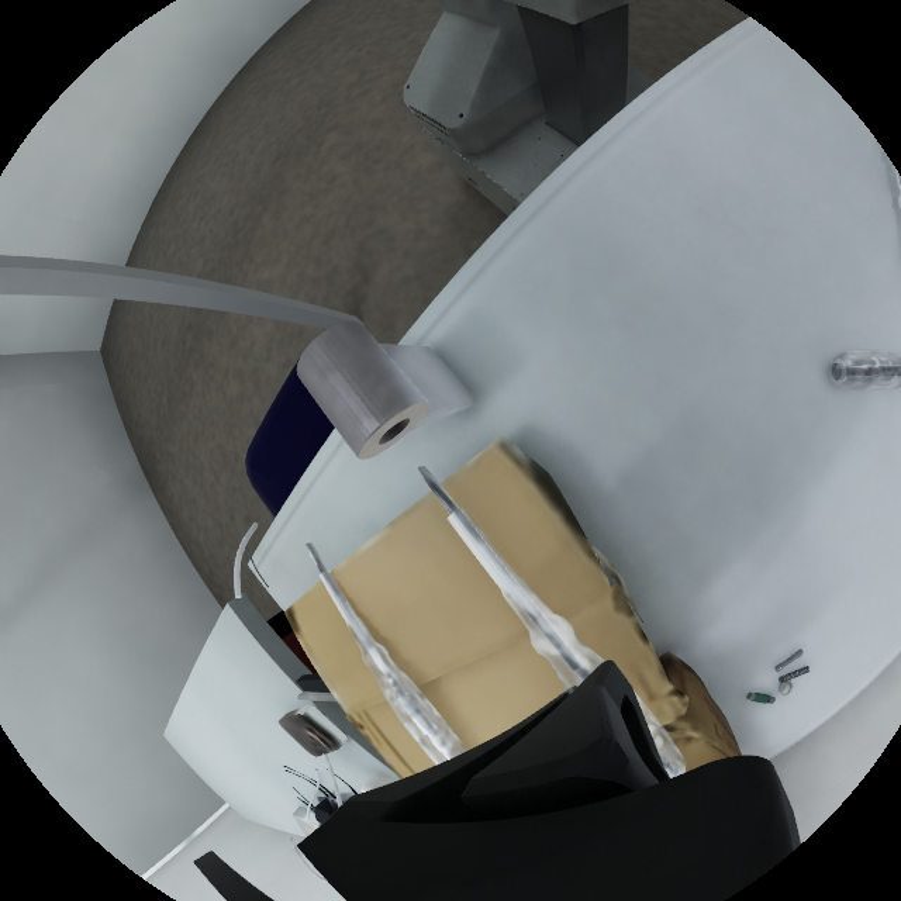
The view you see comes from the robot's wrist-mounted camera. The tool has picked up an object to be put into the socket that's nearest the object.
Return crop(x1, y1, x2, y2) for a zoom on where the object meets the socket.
crop(320, 400, 520, 600)
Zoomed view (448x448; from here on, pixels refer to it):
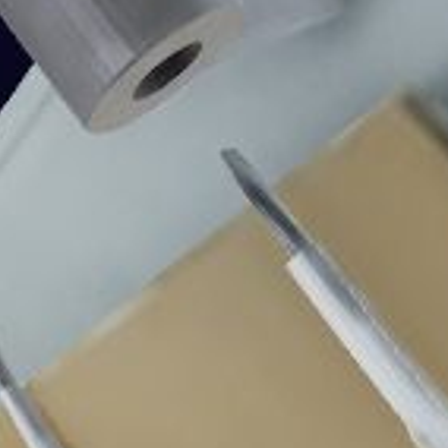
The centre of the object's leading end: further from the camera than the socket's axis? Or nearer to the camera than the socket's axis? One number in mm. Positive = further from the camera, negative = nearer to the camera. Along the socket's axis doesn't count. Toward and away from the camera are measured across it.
-0.1
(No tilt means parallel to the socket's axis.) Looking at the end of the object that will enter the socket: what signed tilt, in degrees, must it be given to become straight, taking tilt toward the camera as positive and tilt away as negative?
7°
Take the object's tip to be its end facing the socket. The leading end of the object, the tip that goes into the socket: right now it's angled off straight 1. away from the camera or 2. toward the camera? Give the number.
1
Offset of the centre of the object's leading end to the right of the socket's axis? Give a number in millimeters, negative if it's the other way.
-0.5
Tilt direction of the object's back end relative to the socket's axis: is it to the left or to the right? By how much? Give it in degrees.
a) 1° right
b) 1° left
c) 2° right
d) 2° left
d
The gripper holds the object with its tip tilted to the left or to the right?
The tip is tilted to the right.
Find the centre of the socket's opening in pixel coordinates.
(167, 71)
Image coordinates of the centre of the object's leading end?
(227, 150)
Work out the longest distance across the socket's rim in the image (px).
89 px
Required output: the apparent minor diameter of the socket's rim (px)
22 px
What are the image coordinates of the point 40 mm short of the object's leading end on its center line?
(413, 393)
